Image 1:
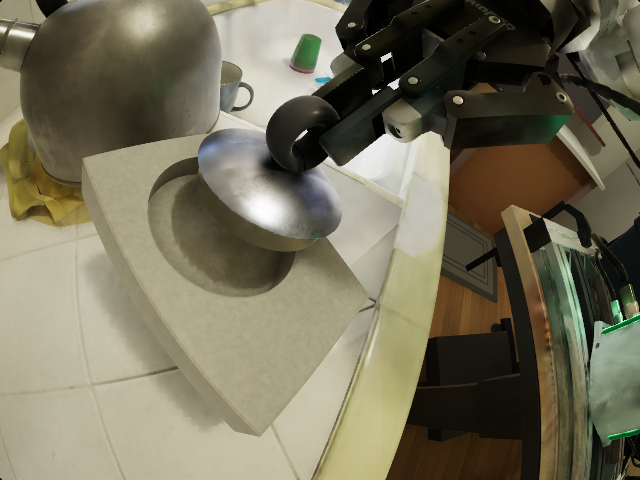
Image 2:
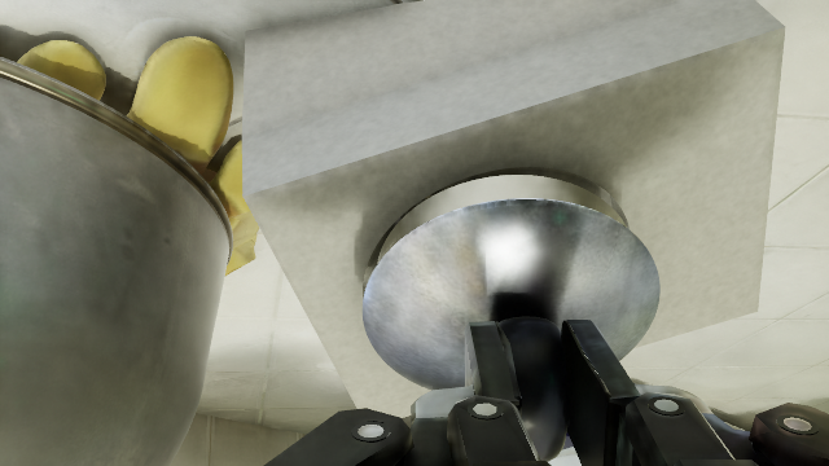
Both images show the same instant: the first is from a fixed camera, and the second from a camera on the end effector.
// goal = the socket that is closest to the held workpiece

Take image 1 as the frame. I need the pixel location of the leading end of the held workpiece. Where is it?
(263, 194)
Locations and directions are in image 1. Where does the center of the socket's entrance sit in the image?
(228, 217)
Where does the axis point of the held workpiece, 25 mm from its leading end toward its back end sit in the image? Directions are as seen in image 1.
(288, 154)
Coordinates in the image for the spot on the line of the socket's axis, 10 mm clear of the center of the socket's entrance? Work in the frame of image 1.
(237, 206)
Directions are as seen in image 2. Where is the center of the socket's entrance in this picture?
(498, 277)
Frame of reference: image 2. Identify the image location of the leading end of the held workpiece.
(504, 276)
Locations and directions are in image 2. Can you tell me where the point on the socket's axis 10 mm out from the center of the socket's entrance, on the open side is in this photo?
(507, 302)
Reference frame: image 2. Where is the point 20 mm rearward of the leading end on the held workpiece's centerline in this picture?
(513, 334)
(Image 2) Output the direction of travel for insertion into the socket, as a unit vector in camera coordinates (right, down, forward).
[-0.17, -0.66, 0.73]
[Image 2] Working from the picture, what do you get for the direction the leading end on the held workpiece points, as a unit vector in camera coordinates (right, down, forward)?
[-0.02, -0.67, 0.74]
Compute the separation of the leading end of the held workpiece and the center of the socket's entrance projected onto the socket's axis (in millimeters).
14
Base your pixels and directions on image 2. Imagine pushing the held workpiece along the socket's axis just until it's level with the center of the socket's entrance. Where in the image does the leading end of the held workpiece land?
(491, 241)
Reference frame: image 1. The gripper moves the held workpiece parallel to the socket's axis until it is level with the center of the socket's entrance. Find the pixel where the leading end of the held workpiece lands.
(250, 209)
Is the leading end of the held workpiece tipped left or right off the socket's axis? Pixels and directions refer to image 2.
Right
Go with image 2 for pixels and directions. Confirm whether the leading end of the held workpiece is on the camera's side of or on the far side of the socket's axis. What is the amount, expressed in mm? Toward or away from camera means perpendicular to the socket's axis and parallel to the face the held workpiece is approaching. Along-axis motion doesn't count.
15 mm to the camera's side
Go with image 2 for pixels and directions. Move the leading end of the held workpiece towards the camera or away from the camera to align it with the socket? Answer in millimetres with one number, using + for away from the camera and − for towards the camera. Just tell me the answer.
15
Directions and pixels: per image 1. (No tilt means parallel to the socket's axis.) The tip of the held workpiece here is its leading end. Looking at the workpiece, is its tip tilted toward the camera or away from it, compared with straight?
toward
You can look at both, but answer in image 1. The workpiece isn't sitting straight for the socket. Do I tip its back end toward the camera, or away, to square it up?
Toward
